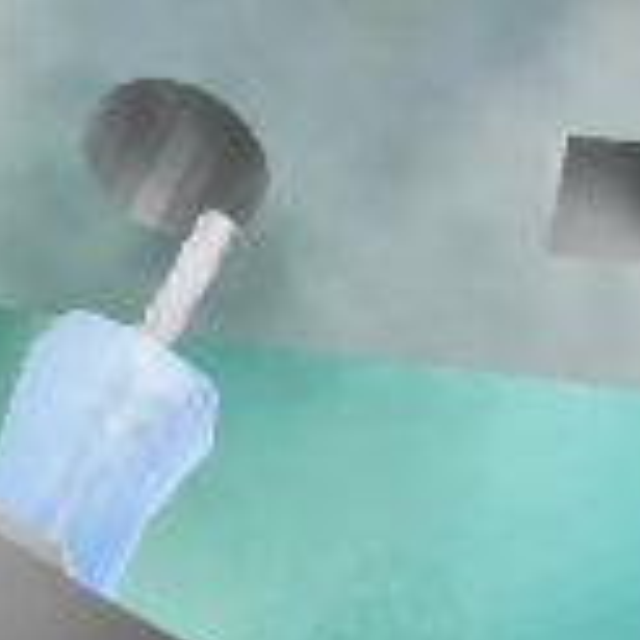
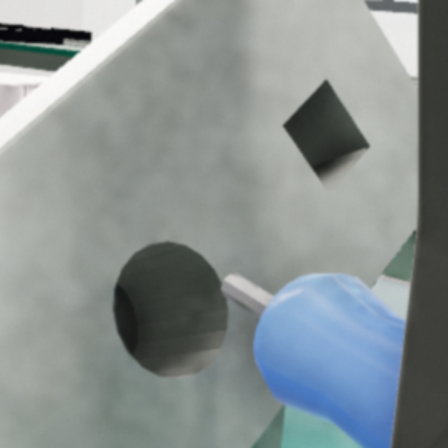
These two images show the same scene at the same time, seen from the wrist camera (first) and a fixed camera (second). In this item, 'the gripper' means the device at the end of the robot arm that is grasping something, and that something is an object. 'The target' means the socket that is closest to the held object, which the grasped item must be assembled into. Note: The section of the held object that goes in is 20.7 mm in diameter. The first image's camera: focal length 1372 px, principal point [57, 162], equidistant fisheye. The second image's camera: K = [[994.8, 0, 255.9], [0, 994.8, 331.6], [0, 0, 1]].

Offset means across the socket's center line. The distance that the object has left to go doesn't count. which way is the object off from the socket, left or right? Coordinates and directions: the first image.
right

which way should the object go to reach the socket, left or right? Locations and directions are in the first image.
left

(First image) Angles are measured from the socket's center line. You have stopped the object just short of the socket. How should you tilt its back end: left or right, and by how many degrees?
Right, 2°

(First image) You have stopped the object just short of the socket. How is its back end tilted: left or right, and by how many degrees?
Left, 2°

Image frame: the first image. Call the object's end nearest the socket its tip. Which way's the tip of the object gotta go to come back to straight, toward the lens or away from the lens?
Away

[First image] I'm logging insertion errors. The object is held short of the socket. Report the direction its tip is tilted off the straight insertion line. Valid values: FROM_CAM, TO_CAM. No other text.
TO_CAM
